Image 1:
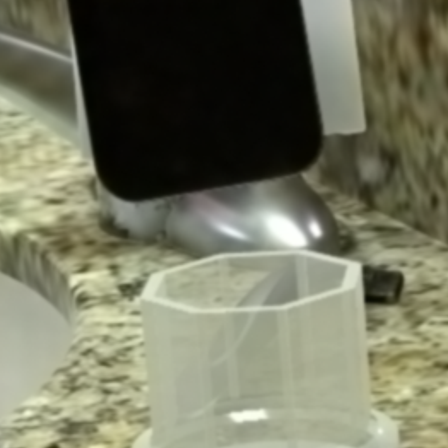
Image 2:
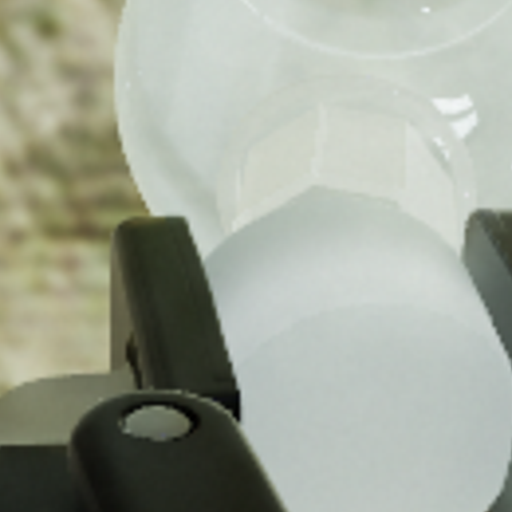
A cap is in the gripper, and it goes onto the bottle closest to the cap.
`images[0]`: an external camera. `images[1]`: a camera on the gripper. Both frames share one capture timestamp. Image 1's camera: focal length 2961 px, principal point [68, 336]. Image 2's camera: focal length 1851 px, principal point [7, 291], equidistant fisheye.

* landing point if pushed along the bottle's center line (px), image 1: [235, 283]
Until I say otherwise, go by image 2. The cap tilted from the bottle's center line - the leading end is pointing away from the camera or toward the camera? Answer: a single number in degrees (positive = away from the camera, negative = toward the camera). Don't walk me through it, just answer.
2
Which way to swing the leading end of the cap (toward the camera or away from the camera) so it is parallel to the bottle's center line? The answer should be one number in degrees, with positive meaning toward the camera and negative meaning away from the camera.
2
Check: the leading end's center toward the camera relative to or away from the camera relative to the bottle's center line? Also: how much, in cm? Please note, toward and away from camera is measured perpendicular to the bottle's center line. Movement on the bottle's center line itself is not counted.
toward, 0.17 cm
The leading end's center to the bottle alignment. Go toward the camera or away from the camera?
away
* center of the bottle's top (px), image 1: [251, 280]
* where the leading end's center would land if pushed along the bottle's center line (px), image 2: [333, 262]
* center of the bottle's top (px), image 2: [337, 278]
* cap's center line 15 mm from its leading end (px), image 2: [356, 427]
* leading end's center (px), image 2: [324, 338]
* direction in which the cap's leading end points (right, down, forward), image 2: [-0.03, -0.48, 0.88]
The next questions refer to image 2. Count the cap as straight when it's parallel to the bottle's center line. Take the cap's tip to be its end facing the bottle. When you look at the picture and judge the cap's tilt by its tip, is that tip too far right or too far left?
The tip is too far left.
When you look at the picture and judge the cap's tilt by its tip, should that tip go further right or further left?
The tip should go further right.
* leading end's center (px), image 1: [223, 146]
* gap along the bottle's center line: 1.45 cm
